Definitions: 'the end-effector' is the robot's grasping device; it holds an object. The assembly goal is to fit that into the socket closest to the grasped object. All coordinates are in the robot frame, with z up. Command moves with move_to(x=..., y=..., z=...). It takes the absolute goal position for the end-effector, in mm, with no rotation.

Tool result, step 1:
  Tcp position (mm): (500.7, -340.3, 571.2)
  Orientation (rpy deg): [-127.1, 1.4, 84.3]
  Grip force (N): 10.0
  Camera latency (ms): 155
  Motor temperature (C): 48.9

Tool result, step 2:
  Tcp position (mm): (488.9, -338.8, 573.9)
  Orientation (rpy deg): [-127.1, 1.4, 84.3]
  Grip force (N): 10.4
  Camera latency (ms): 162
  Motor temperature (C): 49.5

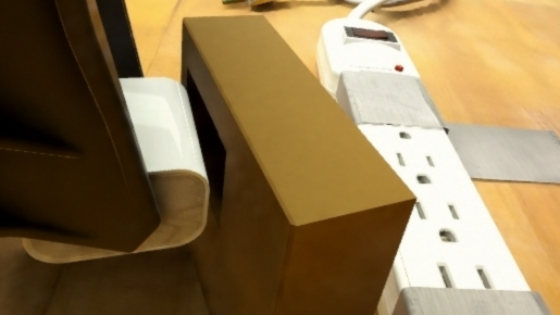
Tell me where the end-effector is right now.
(488.9, -338.8, 573.9)
